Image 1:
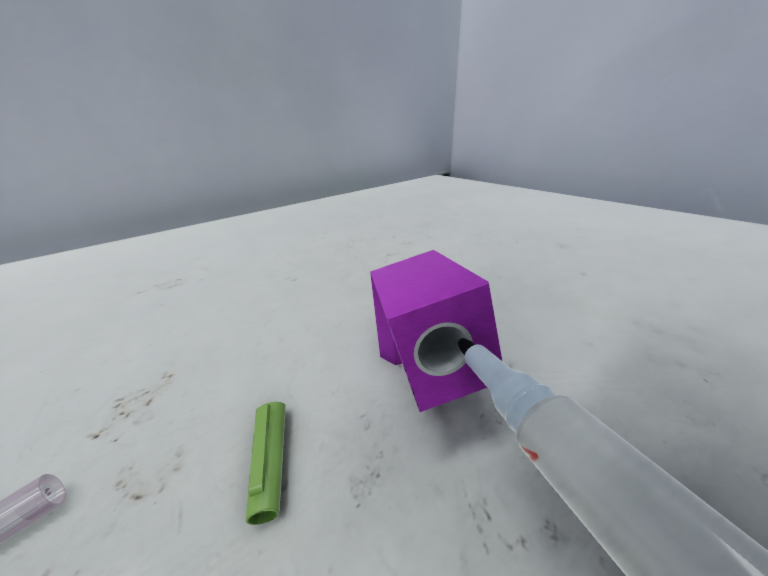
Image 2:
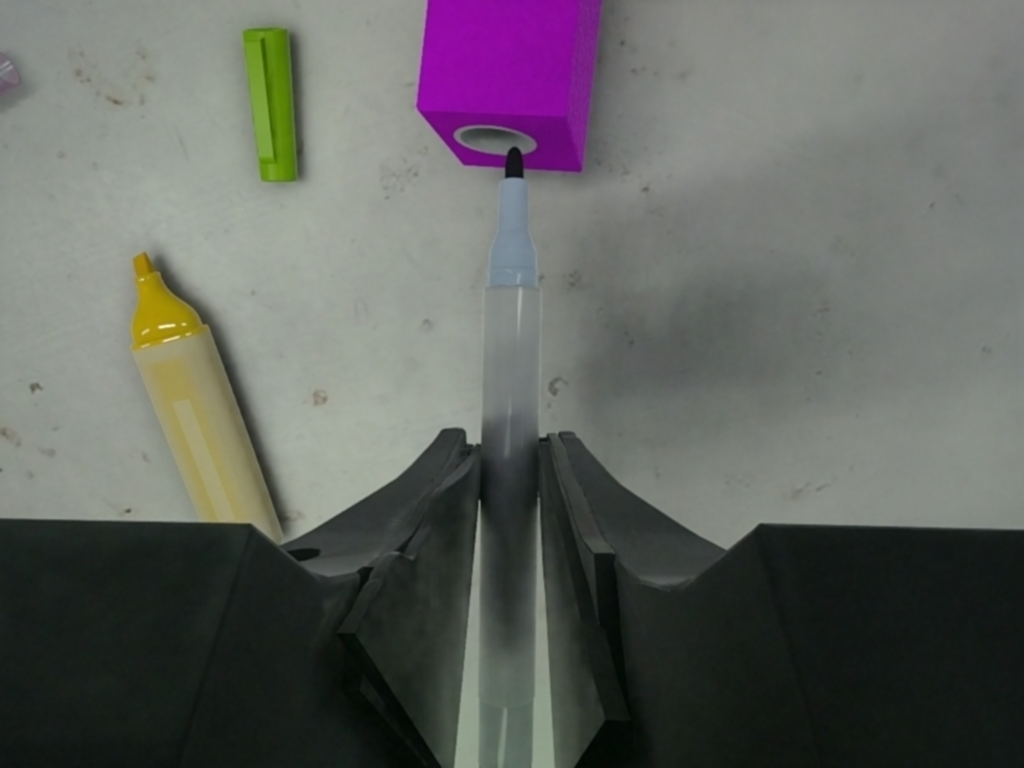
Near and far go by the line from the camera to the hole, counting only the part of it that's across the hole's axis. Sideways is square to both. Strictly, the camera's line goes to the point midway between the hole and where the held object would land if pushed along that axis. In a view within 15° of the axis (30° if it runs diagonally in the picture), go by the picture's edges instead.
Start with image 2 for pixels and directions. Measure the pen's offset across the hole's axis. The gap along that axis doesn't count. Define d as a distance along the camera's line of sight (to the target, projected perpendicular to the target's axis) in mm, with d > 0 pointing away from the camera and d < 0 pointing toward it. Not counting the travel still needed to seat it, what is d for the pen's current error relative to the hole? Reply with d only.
-4
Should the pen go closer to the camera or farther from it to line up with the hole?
Farther
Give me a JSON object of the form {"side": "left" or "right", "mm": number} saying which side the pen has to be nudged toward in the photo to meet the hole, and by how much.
{"side": "left", "mm": 4}
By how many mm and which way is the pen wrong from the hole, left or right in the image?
4 mm right
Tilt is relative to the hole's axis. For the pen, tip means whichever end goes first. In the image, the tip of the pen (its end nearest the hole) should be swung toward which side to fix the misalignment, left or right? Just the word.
right
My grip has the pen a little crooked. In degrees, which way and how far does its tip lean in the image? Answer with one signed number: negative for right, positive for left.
6°
